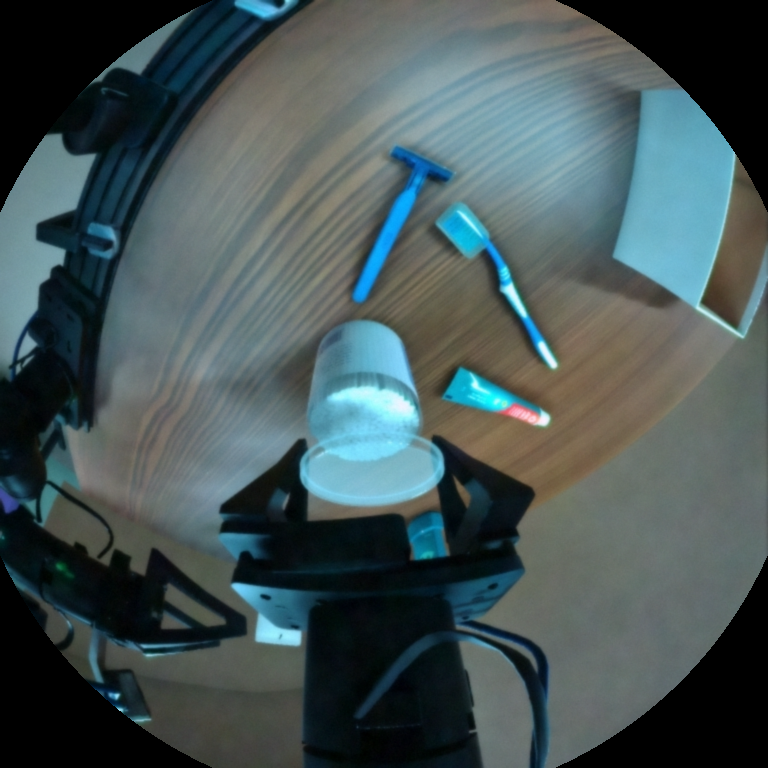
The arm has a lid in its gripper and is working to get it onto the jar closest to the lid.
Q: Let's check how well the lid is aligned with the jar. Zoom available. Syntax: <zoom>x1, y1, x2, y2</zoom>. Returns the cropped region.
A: <zoom>280, 340, 530, 590</zoom>
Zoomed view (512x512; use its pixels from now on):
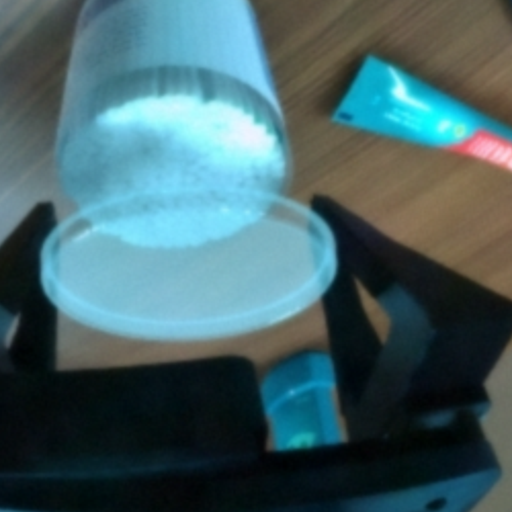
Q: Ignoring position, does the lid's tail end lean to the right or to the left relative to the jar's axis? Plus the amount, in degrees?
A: 1 degree left
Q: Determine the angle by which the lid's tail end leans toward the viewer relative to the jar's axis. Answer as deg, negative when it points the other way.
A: -6
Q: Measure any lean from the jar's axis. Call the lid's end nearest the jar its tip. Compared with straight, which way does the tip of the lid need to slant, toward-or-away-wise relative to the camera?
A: Away from the camera
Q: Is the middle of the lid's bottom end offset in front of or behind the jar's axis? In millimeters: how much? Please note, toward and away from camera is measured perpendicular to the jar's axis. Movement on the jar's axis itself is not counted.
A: 0 mm
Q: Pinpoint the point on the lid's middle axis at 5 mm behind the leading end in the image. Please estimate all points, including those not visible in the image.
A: [189, 285]
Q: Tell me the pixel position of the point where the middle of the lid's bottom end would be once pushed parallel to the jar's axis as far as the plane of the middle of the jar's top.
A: [182, 183]
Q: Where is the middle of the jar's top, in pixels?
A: [173, 183]
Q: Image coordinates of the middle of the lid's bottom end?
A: [188, 268]
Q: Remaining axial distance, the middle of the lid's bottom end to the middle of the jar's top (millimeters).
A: 32 mm
